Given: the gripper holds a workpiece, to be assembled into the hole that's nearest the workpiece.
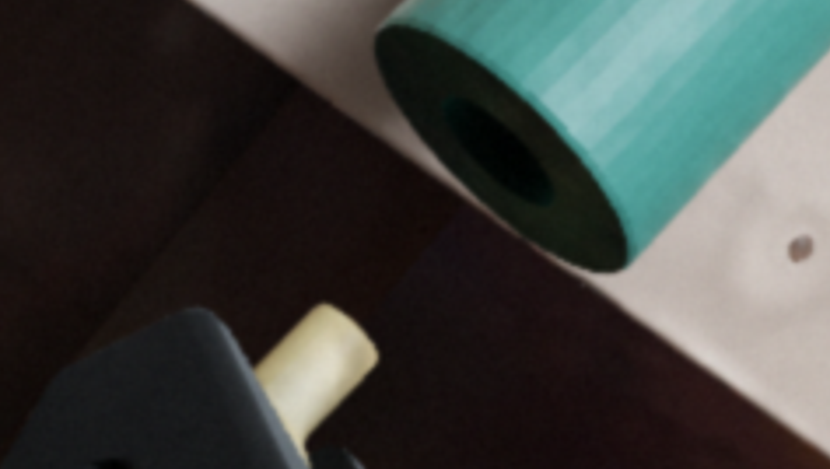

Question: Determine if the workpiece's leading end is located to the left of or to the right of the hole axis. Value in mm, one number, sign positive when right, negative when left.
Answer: 1.5
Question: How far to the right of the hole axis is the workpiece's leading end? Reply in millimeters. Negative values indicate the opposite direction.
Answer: 1.5
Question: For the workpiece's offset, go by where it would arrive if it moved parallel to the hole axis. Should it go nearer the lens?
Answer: Yes
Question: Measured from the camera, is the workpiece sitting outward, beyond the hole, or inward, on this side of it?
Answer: Outward
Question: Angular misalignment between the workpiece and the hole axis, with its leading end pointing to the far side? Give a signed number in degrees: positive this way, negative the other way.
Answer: 1.2
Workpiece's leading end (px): (351, 329)
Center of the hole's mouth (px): (497, 151)
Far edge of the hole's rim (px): (482, 168)
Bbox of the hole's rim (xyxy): [441, 95, 555, 206]
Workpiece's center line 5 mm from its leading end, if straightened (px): (307, 374)
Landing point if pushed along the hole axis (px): (500, 175)
